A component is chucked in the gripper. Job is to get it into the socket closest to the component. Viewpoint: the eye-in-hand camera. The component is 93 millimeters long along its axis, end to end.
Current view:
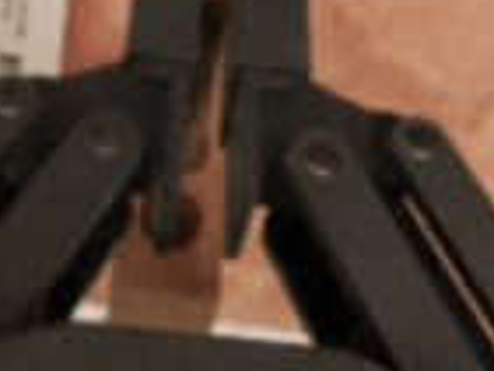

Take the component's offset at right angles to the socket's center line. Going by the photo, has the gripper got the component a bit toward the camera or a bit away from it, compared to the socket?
A bit toward the camera, 3.2 mm.
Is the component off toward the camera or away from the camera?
toward the camera
